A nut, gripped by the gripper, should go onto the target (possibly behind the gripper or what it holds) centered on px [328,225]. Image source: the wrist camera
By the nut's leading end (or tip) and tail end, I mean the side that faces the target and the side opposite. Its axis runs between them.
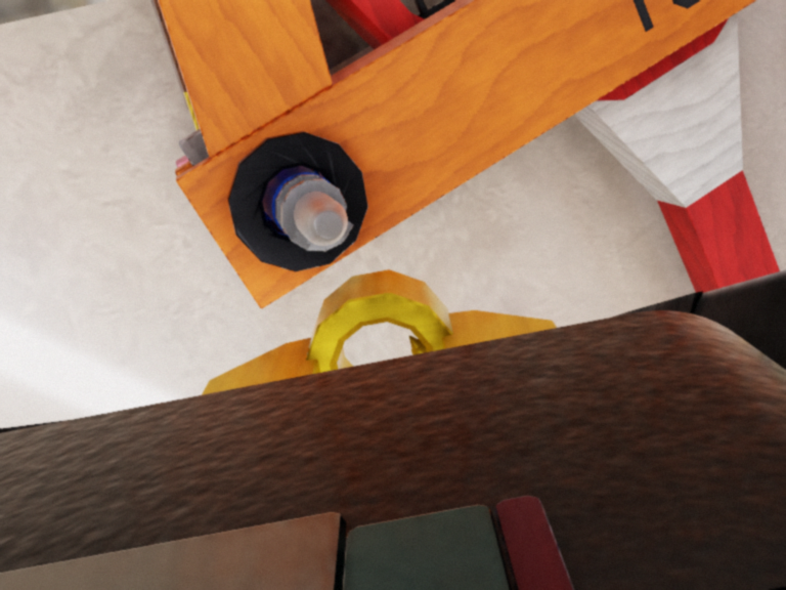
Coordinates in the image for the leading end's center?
(383, 337)

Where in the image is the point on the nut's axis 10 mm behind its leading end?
(383, 359)

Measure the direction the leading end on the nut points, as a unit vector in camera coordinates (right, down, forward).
[-0.01, -0.27, 0.96]

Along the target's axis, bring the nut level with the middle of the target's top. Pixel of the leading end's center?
(369, 322)

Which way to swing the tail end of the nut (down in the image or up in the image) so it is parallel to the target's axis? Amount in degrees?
0.6° up

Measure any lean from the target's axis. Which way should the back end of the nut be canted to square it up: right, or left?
It should be canted right.

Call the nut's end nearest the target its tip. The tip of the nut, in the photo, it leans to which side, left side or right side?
right

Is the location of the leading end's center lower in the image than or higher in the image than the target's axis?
Lower

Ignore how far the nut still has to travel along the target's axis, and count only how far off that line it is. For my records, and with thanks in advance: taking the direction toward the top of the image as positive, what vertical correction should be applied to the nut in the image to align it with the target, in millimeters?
+17.0 mm

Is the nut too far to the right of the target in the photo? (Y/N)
Y

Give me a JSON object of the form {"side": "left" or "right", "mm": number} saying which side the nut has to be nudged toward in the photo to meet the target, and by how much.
{"side": "left", "mm": 6.9}
